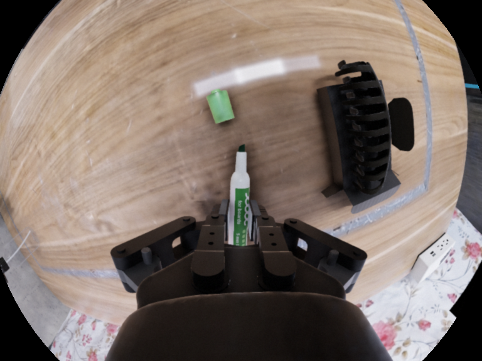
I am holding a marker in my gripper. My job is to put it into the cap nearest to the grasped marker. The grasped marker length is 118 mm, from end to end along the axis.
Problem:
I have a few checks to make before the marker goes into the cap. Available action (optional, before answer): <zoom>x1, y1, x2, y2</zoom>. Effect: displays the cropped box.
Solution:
<zoom>180, 80, 280, 180</zoom>
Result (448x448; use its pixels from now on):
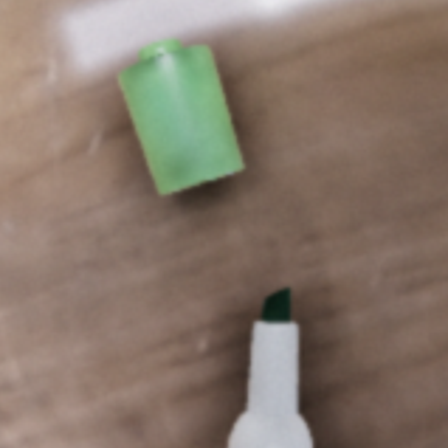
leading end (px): (282, 286)
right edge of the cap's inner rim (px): (228, 174)
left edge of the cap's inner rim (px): (176, 190)
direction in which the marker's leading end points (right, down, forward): [0.04, -0.97, -0.23]
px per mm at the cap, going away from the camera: 0.2

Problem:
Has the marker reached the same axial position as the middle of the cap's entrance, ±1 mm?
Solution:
no

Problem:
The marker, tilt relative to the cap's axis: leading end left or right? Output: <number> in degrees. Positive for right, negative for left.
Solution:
20

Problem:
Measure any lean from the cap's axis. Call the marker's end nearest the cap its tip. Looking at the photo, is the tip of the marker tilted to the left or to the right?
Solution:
To the right.

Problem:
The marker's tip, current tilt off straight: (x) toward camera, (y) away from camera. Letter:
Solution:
y

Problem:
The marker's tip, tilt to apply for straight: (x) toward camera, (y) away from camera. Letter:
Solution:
x
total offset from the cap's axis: 8.1 mm
